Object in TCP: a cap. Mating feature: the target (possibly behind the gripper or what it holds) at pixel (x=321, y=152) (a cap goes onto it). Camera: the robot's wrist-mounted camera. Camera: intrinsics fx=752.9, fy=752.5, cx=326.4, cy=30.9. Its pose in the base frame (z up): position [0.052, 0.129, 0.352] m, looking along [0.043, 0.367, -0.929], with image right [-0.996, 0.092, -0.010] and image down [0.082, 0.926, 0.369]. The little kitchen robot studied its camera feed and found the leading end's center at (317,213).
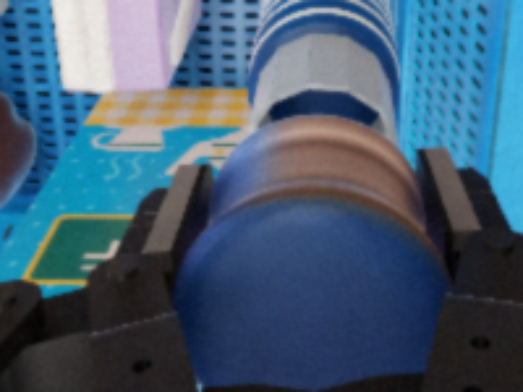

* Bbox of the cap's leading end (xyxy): [210, 114, 423, 303]
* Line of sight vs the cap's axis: 30°
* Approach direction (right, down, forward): [0.01, -0.37, 0.93]
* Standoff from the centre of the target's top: 33.7 mm
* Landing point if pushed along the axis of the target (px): (320,136)
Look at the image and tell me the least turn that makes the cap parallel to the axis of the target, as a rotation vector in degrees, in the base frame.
[-5, 1, 0]
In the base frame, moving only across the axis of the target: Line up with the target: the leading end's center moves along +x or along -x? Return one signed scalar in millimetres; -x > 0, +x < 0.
0.0
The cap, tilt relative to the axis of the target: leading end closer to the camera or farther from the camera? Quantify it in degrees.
5° farther
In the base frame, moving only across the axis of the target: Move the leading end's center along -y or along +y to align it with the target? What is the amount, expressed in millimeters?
4.8 mm +y
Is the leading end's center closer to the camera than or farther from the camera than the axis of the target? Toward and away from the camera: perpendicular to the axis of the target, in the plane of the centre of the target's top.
Closer
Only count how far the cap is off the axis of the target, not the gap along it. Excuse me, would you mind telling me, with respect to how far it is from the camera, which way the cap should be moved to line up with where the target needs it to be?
Farther from the camera
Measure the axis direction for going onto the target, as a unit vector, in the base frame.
[0.00, 0.00, -1.00]
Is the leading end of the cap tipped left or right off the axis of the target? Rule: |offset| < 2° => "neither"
neither
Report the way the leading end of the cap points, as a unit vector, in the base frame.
[0.01, 0.08, -1.00]
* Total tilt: 5°
